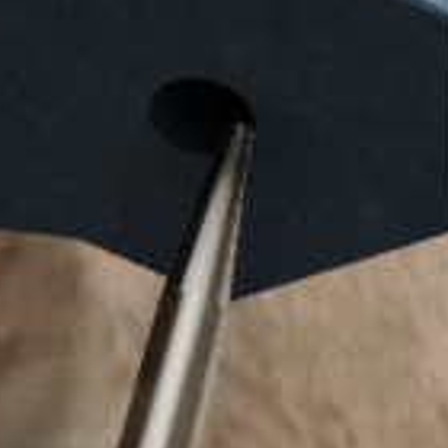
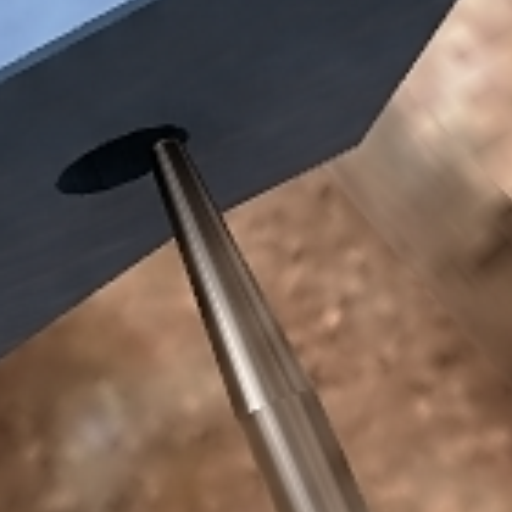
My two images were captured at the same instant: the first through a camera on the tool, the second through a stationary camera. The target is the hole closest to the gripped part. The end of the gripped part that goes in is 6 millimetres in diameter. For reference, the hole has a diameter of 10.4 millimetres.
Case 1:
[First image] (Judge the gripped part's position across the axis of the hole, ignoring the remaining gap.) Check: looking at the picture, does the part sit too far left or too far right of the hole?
Too far right
